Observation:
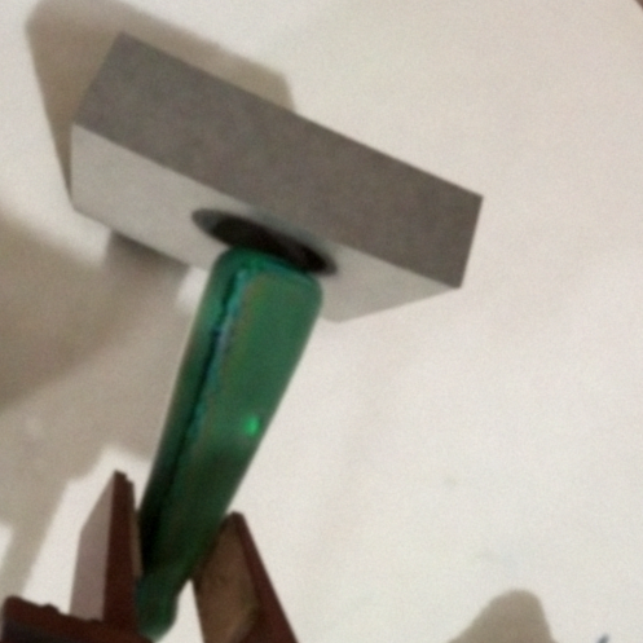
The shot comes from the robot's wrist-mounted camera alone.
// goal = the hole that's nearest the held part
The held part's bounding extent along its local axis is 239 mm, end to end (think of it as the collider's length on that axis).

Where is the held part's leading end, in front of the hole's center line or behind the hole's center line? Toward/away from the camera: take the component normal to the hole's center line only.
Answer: behind
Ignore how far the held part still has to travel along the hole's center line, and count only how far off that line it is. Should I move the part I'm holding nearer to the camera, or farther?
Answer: I should move it nearer.
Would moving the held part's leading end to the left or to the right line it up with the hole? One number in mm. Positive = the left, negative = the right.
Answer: 4.5
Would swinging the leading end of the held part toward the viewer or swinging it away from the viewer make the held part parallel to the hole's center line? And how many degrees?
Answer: 0 degrees
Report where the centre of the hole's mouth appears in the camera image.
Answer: (264, 244)
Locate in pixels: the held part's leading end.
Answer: (274, 266)
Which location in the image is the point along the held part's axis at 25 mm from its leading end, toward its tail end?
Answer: (242, 353)
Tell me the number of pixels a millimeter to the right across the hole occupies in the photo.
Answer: 3.9
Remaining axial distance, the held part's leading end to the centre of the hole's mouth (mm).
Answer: 2.6 mm
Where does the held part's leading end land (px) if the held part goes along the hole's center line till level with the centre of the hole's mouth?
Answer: (277, 258)
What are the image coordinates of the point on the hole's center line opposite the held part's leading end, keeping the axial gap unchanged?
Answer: (260, 254)
